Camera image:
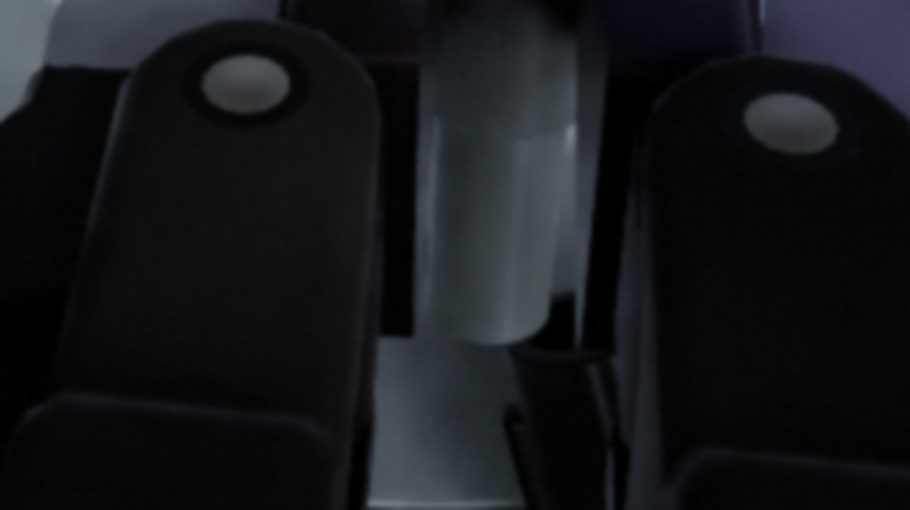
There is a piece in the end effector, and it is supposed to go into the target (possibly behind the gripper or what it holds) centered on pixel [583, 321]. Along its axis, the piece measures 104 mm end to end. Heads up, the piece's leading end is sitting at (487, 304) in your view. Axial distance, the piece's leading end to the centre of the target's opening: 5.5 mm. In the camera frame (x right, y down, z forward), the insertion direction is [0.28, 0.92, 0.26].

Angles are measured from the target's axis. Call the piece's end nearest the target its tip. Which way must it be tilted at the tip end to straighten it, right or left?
right
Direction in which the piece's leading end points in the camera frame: [0.02, 0.85, 0.52]
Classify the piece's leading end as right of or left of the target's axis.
Left
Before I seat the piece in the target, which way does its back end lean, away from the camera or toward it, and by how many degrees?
Toward the camera, by 15 degrees.
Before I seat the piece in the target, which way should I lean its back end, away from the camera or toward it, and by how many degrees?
Away from the camera, by 15 degrees.
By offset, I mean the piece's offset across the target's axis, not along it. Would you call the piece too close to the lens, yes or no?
Yes
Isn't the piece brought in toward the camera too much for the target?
Yes
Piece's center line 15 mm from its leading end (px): (500, 129)
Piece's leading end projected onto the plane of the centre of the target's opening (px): (506, 373)
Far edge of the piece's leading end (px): (482, 266)
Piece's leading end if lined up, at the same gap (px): (565, 253)
